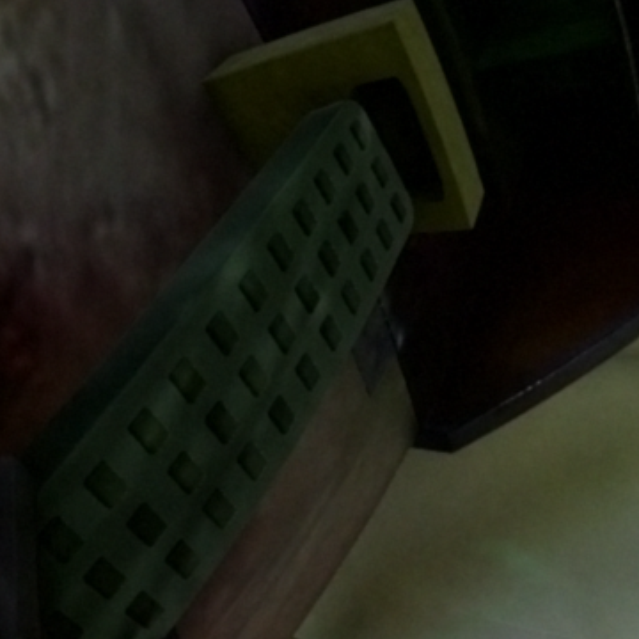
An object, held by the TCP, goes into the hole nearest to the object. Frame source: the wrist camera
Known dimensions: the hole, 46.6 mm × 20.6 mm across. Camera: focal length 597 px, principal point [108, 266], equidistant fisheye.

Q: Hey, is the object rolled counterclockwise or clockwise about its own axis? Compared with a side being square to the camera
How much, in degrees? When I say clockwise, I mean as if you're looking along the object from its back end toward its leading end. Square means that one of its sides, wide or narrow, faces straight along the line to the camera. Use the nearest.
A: clockwise, 36 deg

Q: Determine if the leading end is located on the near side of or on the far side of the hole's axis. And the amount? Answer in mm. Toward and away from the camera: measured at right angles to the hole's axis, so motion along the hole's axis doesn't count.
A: far side, 1.6 mm

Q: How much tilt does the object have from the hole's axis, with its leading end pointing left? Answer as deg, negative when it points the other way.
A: 0

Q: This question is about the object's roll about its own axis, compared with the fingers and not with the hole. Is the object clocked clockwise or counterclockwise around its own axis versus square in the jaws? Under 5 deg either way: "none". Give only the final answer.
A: counterclockwise

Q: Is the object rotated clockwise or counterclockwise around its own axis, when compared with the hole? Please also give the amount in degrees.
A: counterclockwise, 6 deg

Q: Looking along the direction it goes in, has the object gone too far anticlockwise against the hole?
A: Yes

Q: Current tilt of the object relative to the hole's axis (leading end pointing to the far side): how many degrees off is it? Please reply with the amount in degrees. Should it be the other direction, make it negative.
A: 0
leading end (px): [366, 160]
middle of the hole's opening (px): [398, 145]
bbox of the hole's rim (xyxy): [343, 75, 448, 206]
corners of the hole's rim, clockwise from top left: [343, 88], [400, 75], [448, 200], [395, 206]
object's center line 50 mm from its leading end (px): [300, 264]
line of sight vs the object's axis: 39 deg
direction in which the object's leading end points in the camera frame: [0.61, -0.65, 0.46]
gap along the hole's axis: 13.5 mm
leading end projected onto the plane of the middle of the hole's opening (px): [379, 138]
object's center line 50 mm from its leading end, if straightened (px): [301, 265]
